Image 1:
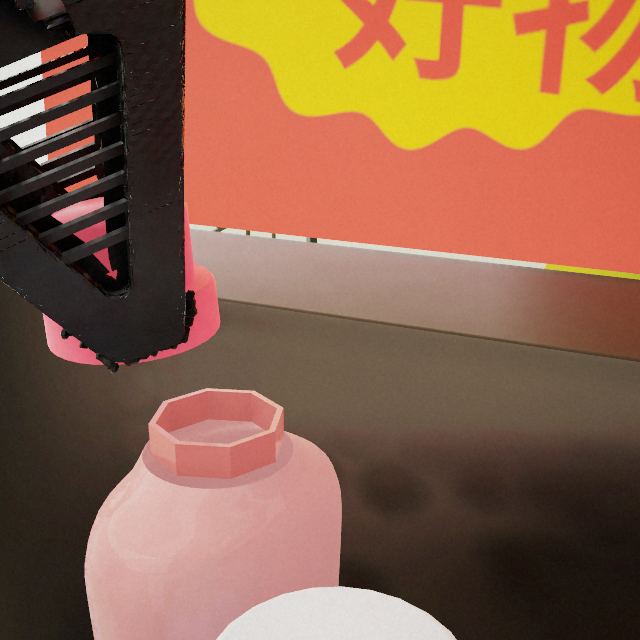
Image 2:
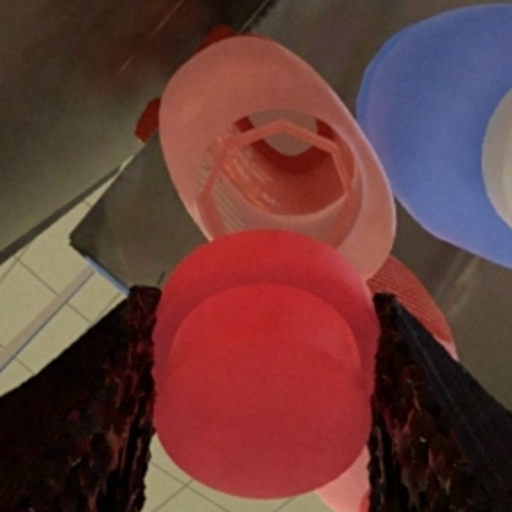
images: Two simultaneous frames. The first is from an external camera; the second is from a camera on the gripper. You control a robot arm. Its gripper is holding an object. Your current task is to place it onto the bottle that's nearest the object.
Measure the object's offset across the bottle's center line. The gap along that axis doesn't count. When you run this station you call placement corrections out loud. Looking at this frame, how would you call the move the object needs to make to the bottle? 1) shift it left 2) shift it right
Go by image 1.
2
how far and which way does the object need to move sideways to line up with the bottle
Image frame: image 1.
16.8 mm right
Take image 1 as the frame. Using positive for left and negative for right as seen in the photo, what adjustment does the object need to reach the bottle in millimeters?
-16.8 mm
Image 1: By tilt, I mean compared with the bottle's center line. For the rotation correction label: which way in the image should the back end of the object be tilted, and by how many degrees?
Right, 3°
